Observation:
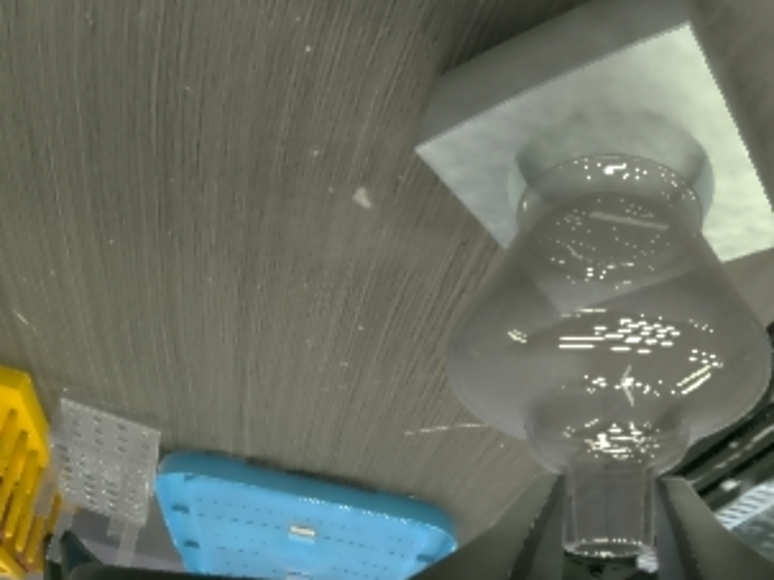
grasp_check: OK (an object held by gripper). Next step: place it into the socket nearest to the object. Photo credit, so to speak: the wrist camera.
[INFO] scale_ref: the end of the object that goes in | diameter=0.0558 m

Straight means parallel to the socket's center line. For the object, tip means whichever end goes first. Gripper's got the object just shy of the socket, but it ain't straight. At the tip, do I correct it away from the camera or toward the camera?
Away
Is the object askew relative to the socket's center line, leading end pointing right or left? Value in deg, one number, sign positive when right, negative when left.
0.8
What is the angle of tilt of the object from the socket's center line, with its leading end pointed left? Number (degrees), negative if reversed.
-0.8
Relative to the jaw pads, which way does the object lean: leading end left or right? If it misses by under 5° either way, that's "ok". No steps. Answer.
ok
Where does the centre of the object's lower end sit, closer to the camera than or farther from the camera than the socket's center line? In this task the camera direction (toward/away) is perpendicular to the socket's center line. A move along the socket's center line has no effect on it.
Closer
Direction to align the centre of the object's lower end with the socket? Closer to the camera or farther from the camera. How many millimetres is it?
Farther, 8.2 mm
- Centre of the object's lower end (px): (610, 212)
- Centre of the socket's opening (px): (611, 191)
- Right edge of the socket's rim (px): (714, 193)
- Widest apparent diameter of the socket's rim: 206 px
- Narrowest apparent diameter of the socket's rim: 156 px
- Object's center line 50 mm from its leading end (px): (607, 380)
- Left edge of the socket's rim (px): (507, 194)
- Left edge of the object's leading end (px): (518, 213)
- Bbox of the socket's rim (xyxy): [508, 105, 713, 263]
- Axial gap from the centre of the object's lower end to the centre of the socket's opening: 19.0 mm
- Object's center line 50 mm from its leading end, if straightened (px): (610, 360)
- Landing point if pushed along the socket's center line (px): (610, 170)
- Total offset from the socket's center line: 8.2 mm
